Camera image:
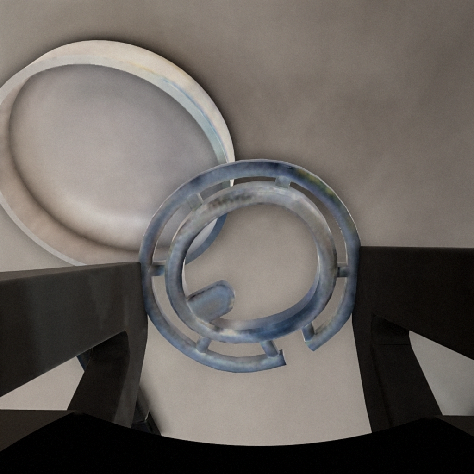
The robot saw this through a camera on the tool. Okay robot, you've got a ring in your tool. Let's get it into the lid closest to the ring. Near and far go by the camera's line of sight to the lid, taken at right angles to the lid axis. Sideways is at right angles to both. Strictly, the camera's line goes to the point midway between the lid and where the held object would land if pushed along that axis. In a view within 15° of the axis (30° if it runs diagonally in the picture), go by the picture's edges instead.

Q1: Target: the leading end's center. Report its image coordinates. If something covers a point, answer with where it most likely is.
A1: (253, 270)
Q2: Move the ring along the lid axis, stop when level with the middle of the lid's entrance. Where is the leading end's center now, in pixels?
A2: (259, 227)
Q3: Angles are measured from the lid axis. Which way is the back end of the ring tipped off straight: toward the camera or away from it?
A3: The back end is tipped toward the camera.
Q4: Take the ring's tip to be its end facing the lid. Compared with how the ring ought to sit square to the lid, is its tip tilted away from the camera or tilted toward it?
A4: Away from the camera
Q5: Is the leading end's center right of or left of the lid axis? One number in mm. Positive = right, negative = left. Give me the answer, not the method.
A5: 30.4
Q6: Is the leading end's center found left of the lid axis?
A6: no
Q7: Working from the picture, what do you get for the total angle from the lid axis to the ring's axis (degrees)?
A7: 15
